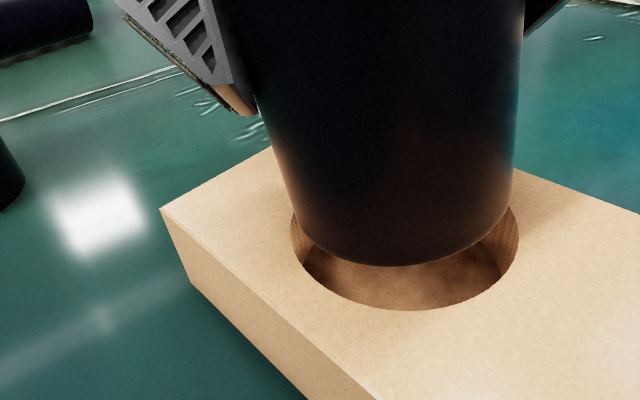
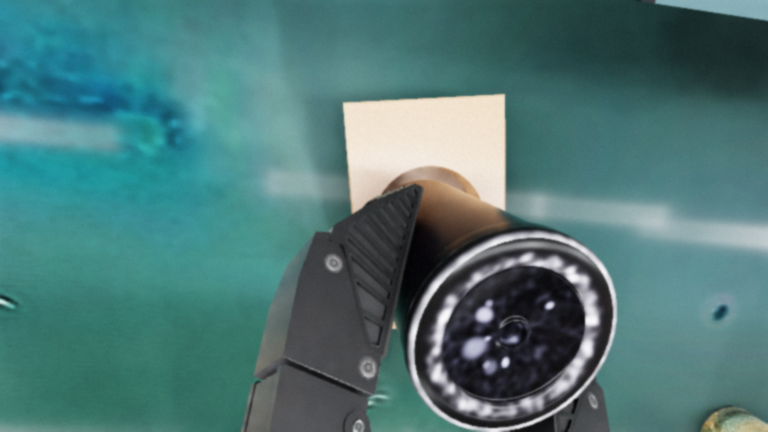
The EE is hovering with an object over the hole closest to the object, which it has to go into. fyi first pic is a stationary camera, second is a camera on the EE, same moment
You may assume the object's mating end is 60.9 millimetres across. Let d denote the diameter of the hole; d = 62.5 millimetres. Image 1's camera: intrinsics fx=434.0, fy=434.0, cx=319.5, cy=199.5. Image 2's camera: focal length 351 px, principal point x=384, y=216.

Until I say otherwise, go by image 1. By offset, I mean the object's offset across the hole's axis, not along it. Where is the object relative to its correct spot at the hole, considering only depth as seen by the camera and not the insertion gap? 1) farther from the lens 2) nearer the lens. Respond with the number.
1

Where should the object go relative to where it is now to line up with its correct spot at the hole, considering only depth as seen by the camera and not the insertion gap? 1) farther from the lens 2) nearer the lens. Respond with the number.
2

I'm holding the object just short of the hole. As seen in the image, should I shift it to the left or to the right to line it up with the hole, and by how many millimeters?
To the right, 0.9 mm

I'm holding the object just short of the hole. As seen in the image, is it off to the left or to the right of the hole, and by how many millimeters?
To the left, 0.9 mm

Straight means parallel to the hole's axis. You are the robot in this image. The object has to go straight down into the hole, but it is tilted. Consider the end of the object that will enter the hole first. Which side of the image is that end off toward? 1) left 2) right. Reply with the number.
2

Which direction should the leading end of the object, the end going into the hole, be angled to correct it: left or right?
left
